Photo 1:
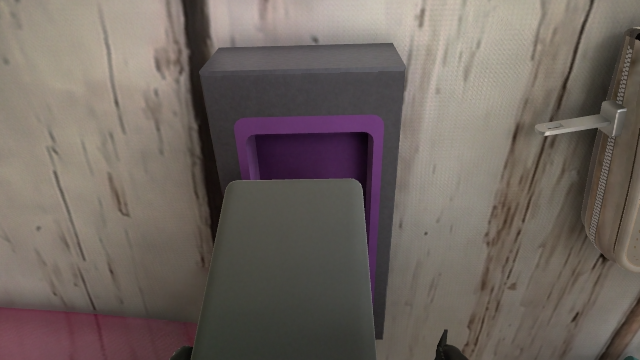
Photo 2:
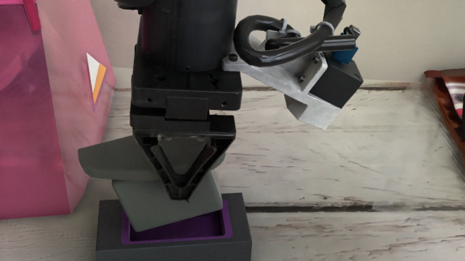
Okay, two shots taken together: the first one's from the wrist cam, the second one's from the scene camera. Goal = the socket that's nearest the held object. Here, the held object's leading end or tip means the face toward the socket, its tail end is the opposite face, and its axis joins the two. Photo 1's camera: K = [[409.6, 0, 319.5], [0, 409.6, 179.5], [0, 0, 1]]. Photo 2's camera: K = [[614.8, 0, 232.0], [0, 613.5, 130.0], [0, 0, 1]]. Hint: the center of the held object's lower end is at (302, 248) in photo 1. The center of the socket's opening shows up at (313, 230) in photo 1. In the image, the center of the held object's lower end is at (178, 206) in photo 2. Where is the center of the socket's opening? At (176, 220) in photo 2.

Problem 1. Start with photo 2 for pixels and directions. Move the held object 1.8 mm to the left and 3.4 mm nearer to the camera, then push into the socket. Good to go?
Not yet. Swing the held object's tail end 16 deg to the right, pivoting on its leading end. Then make that move, and guide it straight in.
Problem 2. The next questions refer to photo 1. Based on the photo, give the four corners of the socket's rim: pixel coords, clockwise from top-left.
(244, 134), (374, 131), (366, 302), (268, 303)
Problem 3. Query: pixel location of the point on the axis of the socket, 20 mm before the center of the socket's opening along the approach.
(312, 271)
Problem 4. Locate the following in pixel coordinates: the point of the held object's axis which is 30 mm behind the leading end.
(298, 344)
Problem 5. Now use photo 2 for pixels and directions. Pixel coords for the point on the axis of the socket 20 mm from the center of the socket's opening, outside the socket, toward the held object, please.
(175, 201)
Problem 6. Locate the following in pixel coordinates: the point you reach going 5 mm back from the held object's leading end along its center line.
(176, 202)
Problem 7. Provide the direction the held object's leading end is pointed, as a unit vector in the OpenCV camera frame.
[0.24, 0.77, 0.59]
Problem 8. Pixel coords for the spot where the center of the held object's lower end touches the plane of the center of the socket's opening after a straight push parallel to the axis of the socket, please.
(178, 217)
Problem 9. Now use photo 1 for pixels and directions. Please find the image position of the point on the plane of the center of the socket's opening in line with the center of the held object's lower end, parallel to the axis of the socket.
(303, 225)
